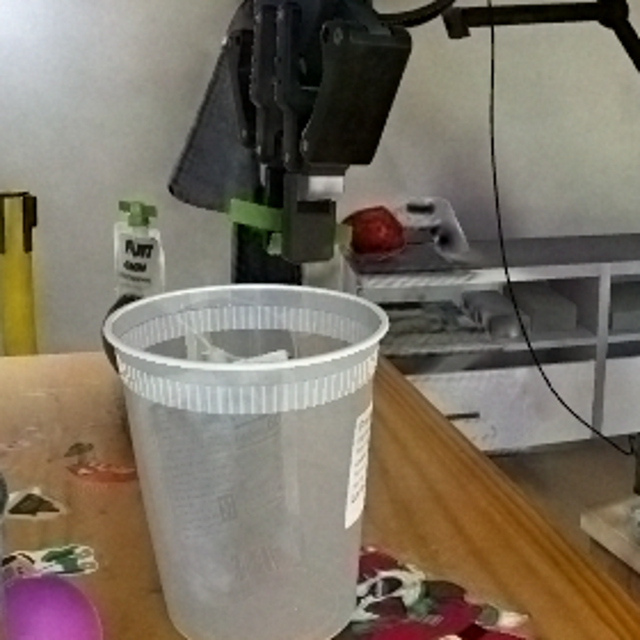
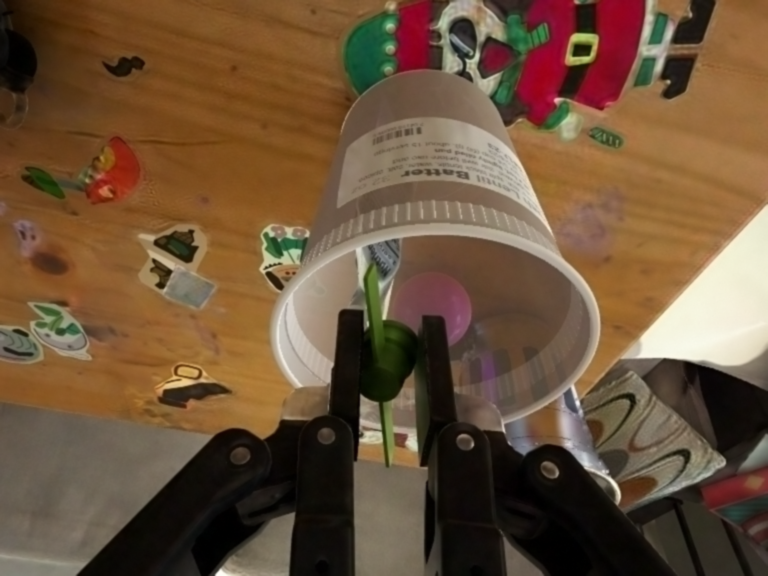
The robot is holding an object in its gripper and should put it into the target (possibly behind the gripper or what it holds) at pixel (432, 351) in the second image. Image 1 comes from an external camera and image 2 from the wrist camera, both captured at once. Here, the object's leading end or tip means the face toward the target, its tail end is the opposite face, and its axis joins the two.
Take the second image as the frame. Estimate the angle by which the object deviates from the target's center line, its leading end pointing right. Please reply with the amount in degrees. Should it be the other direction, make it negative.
9
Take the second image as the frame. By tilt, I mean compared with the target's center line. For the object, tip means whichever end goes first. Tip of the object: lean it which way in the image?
Left
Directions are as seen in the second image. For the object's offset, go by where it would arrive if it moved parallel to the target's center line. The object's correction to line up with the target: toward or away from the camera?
Away
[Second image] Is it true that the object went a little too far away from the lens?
No
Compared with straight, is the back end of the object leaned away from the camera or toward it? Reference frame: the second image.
Toward the camera
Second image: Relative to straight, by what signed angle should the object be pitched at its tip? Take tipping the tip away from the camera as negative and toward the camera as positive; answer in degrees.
+16°
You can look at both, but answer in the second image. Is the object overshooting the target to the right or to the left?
left
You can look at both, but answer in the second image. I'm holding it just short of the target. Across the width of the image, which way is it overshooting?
To the left.
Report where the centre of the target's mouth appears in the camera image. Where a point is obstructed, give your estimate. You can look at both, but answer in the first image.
(246, 318)
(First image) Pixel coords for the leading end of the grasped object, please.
(288, 256)
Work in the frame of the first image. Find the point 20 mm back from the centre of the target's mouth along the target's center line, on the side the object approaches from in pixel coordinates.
(244, 270)
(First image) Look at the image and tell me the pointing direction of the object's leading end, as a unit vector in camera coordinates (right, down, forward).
[-0.12, 0.98, -0.16]
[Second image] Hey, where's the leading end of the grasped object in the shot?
(390, 344)
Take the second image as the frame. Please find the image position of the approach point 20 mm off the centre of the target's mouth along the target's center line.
(434, 398)
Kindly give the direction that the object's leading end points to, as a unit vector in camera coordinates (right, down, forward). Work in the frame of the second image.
[0.19, -0.48, 0.85]
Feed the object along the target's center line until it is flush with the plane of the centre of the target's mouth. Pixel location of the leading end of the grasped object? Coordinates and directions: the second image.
(391, 297)
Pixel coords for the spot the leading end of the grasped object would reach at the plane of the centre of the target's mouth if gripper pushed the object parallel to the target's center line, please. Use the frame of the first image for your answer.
(289, 300)
